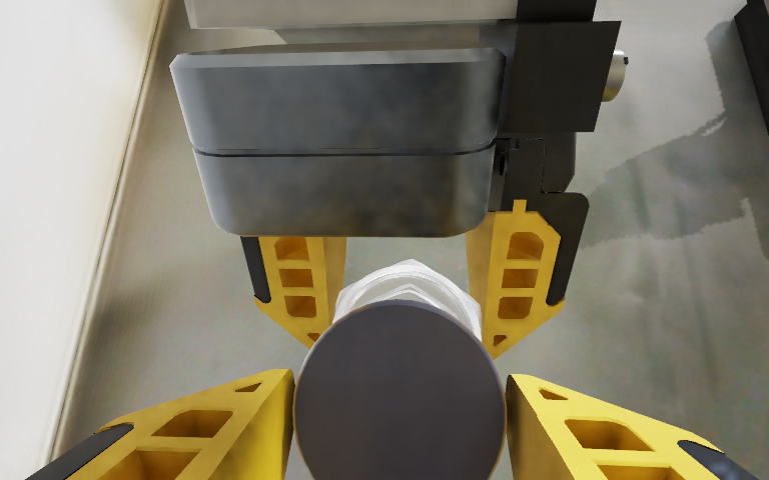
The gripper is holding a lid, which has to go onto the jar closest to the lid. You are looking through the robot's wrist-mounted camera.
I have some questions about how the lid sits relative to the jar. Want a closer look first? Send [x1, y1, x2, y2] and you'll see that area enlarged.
[190, 90, 570, 470]
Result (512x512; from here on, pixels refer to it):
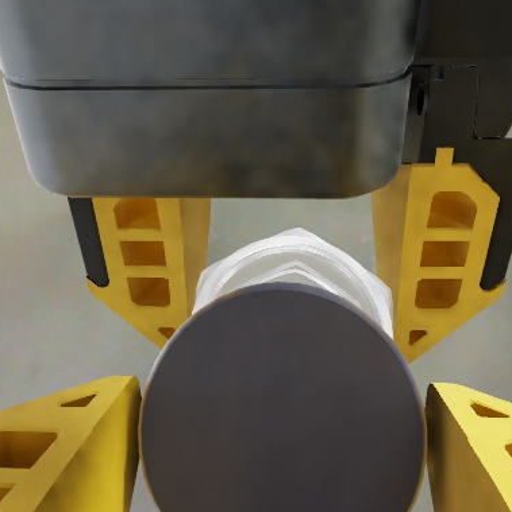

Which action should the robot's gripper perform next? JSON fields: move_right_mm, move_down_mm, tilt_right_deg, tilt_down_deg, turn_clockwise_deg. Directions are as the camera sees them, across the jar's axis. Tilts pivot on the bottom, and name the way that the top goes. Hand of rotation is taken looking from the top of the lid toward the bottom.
{"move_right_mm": 1.8, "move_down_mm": -15.1, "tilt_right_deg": 1, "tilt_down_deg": -4, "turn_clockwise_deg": 0}
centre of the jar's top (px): (289, 335)
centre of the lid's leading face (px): (281, 418)
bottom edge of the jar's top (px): (291, 448)
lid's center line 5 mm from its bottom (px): (280, 424)
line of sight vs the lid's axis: 12 degrees
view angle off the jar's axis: 1 degree
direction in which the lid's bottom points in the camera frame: [0.07, 0.20, 0.98]

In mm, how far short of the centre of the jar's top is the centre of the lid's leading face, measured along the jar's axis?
Unclear from nearly end-on: probably 2 to 14 mm. A side view would settle it.
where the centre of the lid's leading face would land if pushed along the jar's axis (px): (282, 411)
